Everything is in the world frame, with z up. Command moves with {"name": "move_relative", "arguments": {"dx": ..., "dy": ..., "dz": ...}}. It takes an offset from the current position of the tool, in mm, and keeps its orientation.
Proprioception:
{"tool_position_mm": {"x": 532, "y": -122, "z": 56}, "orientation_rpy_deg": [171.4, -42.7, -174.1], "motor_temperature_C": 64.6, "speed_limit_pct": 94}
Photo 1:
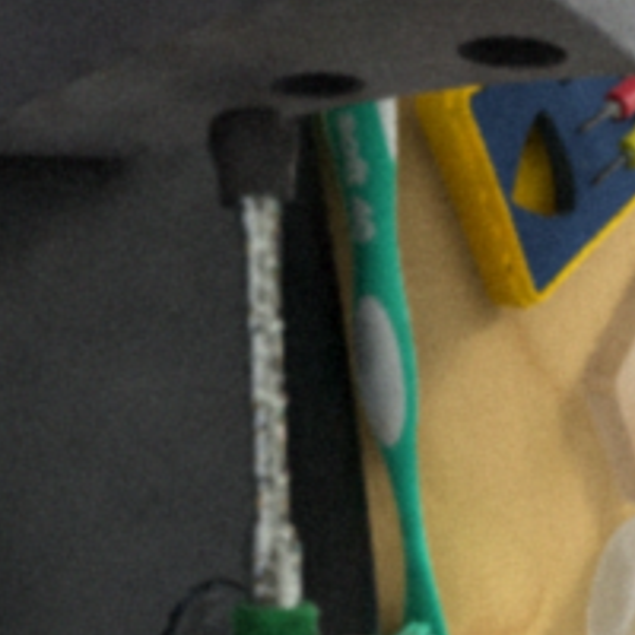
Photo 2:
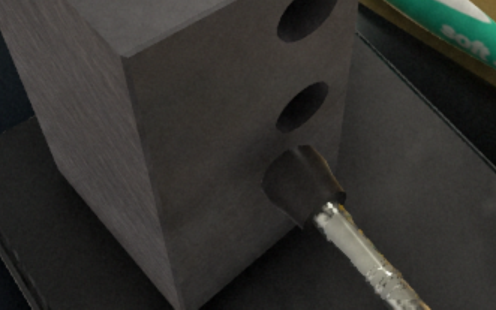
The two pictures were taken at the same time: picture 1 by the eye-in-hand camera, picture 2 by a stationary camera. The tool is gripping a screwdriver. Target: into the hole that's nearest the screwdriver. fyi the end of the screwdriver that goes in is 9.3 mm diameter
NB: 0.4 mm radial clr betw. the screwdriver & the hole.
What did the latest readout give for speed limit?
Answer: 94%
